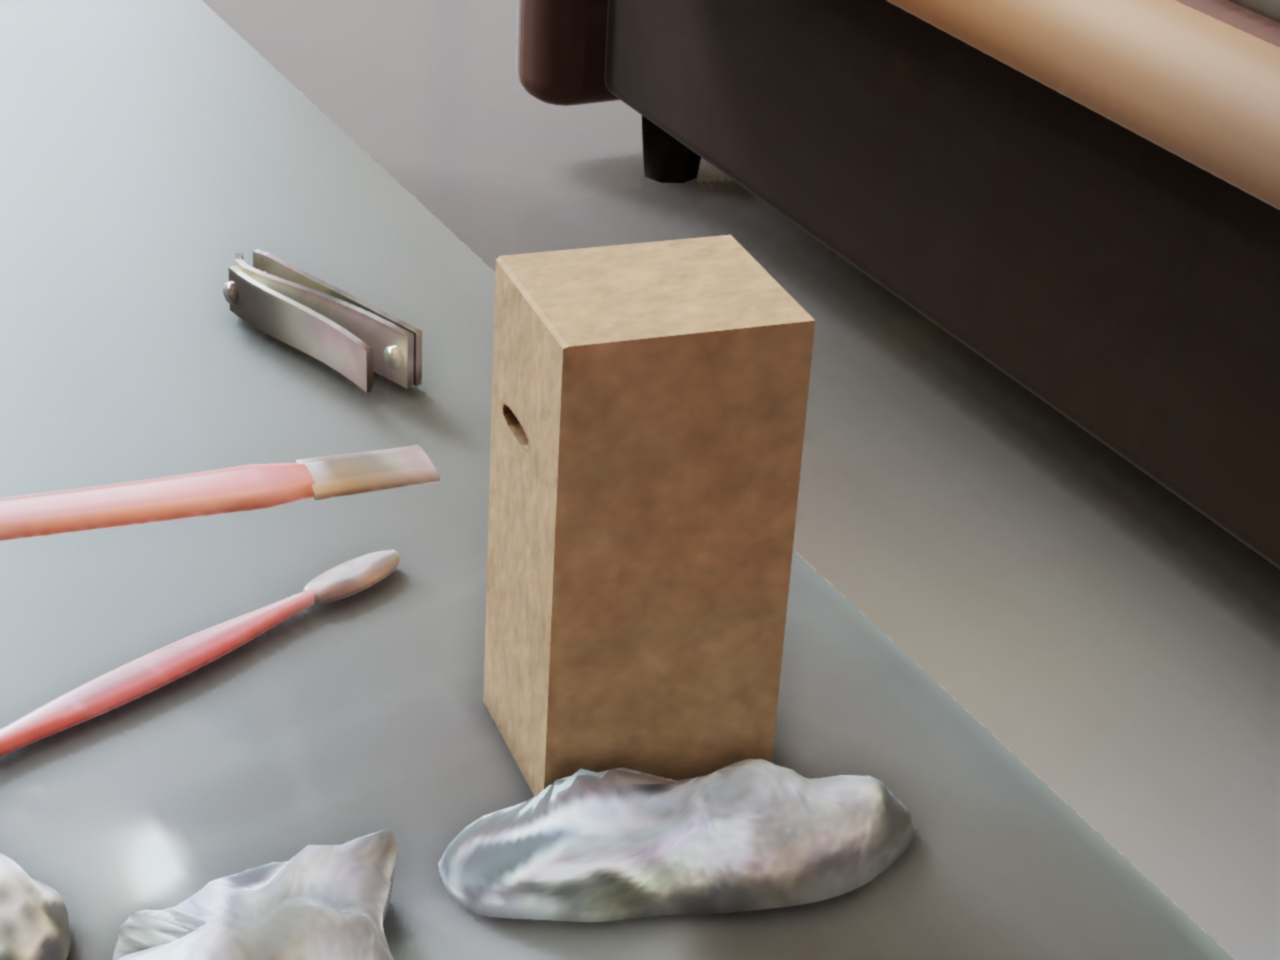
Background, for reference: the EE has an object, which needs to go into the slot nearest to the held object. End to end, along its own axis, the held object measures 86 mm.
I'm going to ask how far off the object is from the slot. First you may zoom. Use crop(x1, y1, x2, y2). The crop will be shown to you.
crop(170, 220, 720, 770)
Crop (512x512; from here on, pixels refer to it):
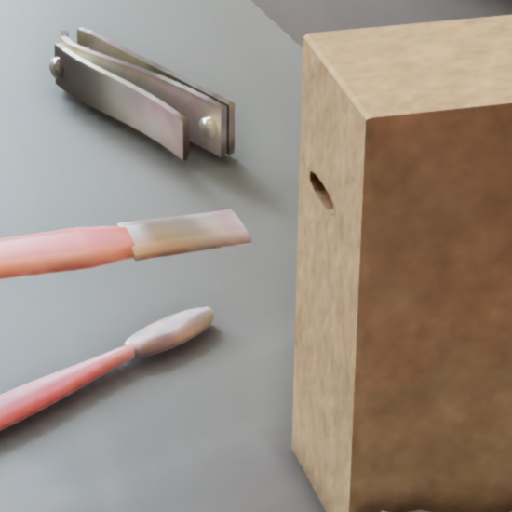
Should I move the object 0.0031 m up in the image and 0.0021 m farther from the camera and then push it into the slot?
Yes. It's already straight, so go ahead.
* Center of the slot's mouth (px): (321, 192)
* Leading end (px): (241, 226)
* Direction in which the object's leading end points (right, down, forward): [0.93, -0.13, 0.34]
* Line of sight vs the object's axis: 75 deg
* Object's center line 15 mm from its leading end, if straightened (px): (121, 240)
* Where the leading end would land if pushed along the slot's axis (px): (329, 215)
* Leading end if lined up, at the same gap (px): (234, 202)
